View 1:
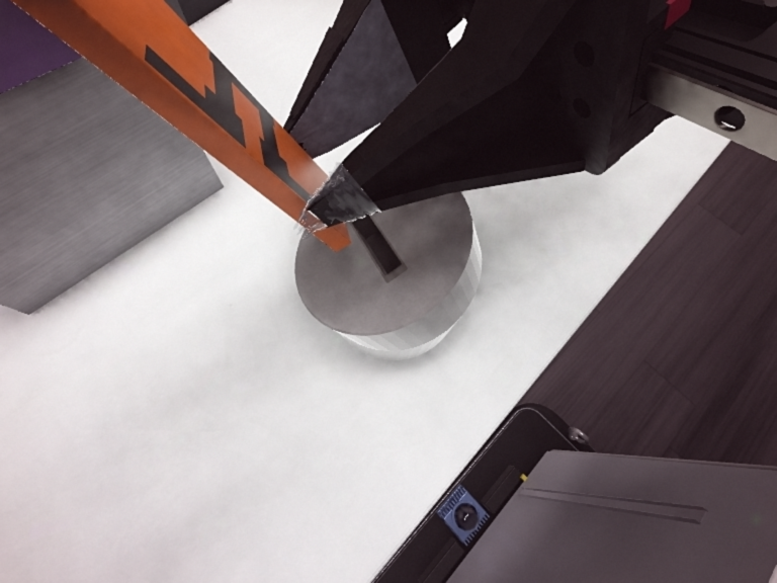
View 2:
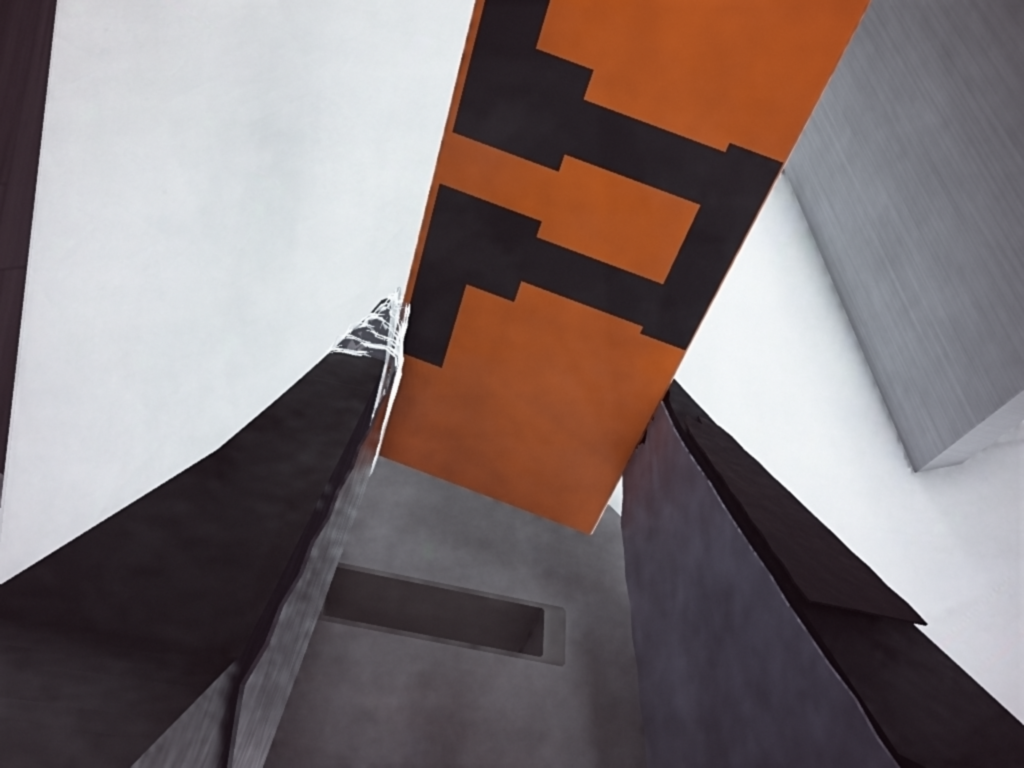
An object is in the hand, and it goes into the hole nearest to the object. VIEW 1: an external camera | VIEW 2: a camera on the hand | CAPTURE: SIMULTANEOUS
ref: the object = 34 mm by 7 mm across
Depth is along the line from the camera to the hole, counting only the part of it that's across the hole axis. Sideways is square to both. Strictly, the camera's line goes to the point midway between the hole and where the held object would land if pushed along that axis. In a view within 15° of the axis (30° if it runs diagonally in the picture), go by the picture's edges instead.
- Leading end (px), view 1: (334, 214)
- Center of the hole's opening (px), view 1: (375, 242)
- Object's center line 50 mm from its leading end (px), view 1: (227, 115)
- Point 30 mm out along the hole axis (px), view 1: (343, 202)
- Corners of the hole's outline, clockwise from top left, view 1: (351, 222), (366, 211), (402, 264), (384, 276)
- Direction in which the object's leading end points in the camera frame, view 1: [0.43, 0.34, 0.84]
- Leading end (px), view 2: (484, 478)
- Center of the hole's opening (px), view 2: (437, 611)
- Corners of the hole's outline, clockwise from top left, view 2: (332, 566), (544, 608), (542, 657), (320, 614)
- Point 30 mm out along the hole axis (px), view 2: (480, 499)
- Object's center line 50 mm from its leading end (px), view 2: (602, 164)
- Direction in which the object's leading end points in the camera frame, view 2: [-0.27, 0.75, 0.61]
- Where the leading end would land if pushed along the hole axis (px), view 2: (445, 581)
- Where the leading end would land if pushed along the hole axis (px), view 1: (364, 248)

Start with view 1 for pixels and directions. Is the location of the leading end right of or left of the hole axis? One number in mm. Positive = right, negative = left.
-5.7

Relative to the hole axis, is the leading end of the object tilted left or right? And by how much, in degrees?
Right, 4°

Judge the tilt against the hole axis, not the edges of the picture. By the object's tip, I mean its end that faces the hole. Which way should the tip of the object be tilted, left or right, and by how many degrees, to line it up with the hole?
Left, 4 degrees

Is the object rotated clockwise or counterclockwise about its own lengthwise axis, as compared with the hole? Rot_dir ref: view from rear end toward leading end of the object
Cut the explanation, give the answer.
Clockwise

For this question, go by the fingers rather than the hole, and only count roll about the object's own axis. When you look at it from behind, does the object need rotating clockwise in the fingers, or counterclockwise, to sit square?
counterclockwise

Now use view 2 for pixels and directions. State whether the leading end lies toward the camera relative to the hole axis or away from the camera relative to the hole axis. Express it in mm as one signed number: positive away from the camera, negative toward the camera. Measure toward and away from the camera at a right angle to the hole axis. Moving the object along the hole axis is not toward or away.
5.8

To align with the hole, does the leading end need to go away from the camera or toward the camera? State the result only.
Toward
